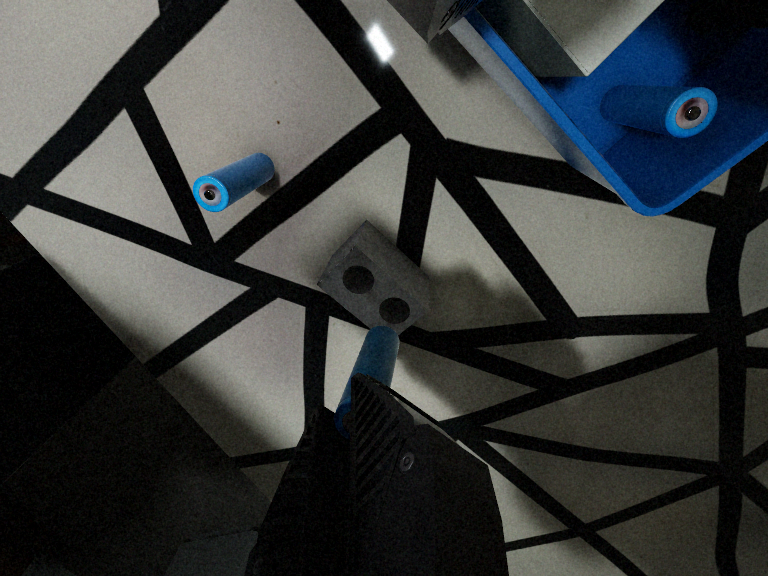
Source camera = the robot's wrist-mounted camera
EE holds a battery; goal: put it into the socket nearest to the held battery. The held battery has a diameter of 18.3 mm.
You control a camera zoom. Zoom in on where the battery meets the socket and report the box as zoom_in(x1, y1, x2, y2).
zoom_in(300, 250, 470, 420)
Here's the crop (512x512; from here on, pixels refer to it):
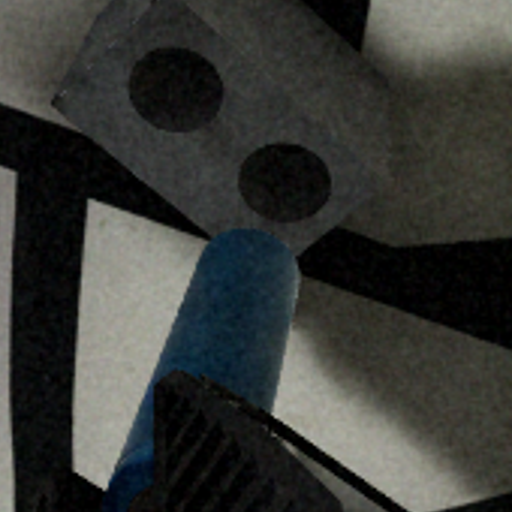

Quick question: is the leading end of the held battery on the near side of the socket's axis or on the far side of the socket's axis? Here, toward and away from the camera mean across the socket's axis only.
near side

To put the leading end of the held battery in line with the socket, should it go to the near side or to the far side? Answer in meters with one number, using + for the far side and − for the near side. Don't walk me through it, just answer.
0.0033

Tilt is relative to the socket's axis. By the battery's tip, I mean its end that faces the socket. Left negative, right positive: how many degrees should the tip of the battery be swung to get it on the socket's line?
-3.3°

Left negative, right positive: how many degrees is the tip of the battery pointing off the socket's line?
3.3°

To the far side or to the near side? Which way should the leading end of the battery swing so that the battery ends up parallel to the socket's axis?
near side
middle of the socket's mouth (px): (284, 183)
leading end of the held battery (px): (248, 273)
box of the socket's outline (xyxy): [237, 142, 331, 222]
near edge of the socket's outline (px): (290, 143)
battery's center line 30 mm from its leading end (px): (221, 363)
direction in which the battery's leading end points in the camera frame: [0.13, -0.33, 0.94]
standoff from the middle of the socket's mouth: 0.0361 m
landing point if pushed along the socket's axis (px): (266, 166)
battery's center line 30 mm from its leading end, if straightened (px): (229, 390)
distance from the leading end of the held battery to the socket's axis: 0.0053 m
